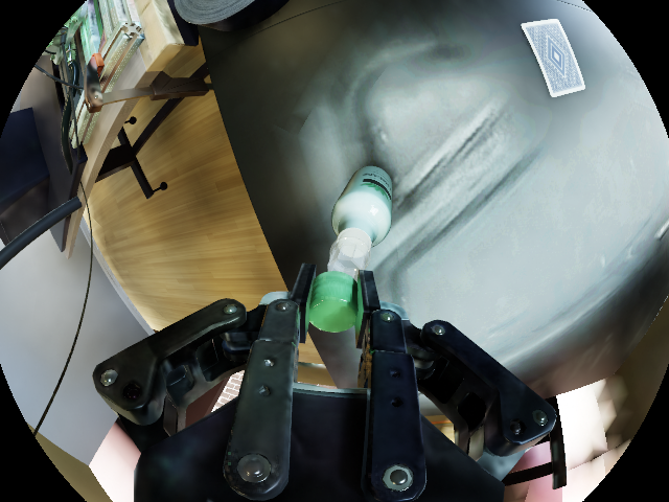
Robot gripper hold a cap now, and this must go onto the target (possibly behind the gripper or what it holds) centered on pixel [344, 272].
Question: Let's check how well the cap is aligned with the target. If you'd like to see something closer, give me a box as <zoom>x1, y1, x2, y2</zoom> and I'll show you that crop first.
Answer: <zoom>280, 220, 390, 330</zoom>
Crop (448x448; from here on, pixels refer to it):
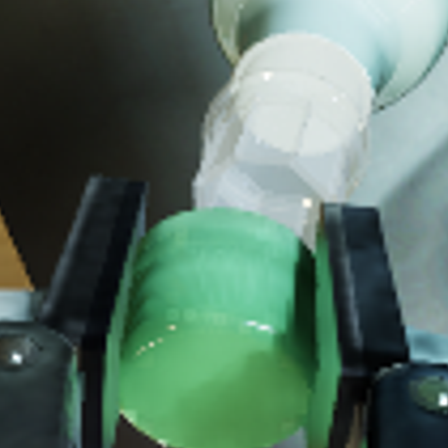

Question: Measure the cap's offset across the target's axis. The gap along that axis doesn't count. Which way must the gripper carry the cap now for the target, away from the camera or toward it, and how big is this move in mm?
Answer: Toward the camera, 3.3 mm.

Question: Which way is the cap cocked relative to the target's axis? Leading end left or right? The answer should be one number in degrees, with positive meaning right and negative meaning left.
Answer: -11

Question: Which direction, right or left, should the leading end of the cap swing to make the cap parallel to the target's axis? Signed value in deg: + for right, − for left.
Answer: 11

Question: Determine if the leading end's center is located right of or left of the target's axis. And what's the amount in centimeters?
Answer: Left, 0.24 cm

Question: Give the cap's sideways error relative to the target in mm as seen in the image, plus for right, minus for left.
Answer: -2.4 mm

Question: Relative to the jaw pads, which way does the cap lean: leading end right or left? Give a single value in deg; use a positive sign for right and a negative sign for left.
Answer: -1
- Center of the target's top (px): x=264, y=213
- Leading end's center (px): x=222, y=281
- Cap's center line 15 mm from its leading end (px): x=217, y=366
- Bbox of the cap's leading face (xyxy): [125, 205, 319, 348]
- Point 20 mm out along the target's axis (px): x=232, y=312
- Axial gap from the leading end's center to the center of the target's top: 1.19 cm
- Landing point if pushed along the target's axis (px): x=241, y=225
